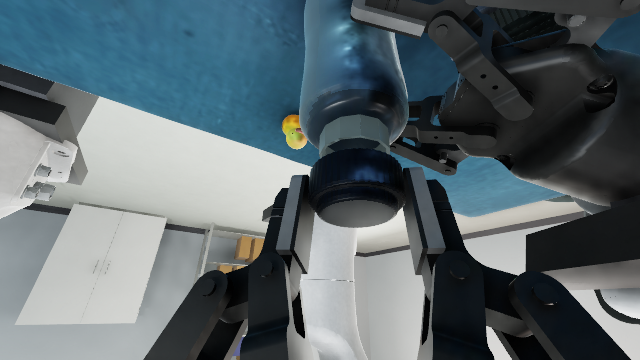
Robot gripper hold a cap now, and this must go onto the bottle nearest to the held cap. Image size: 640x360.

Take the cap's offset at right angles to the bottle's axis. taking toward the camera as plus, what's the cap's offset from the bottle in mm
+6.4 mm
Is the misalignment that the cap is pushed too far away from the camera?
No
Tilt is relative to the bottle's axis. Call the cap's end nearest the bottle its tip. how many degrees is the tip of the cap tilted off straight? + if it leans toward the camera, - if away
-4.0°
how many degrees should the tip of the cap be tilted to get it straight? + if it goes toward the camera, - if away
+4.0°
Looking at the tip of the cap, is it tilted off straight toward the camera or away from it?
Away
